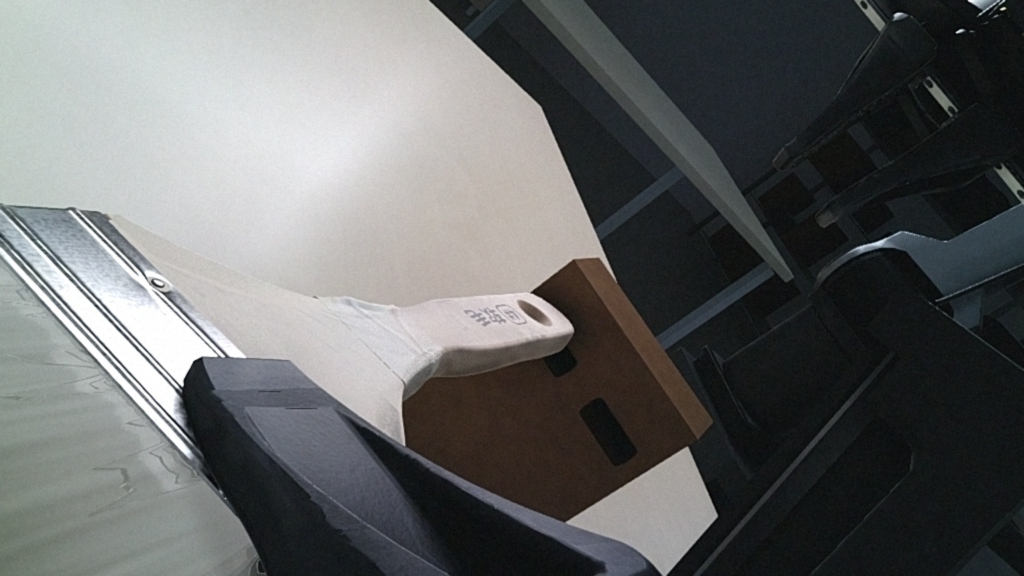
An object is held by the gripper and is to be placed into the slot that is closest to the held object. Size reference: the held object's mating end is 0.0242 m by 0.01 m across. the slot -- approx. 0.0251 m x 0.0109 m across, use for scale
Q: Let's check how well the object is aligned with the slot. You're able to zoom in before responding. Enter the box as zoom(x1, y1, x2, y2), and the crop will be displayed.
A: zoom(420, 220, 650, 450)
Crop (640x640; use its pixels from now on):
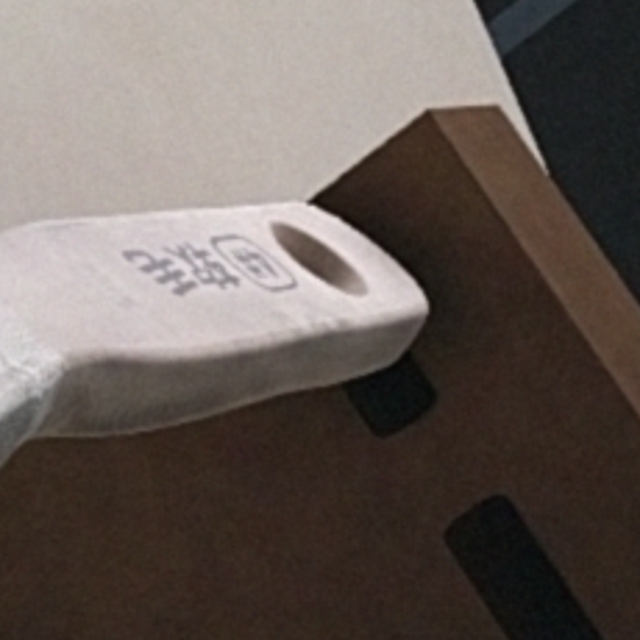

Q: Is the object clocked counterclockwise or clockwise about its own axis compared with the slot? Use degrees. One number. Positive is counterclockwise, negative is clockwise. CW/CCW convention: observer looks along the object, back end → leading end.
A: +17

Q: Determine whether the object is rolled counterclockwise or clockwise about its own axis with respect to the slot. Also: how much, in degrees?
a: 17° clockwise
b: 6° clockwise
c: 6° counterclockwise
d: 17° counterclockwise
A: d

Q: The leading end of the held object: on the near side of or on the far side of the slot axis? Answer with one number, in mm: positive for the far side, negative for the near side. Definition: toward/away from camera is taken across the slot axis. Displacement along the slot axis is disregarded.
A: -5

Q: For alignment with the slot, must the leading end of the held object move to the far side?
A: Yes

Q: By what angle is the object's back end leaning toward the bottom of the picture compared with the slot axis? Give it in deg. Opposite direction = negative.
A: -1

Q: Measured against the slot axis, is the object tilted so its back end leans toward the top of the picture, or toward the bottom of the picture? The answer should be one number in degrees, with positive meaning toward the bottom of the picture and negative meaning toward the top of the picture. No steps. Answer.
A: -1
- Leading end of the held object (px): (364, 279)
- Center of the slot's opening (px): (359, 345)
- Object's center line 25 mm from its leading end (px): (292, 293)
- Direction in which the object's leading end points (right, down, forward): [0.40, -0.03, 0.92]
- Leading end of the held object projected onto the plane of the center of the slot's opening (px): (378, 275)
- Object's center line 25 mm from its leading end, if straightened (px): (292, 297)
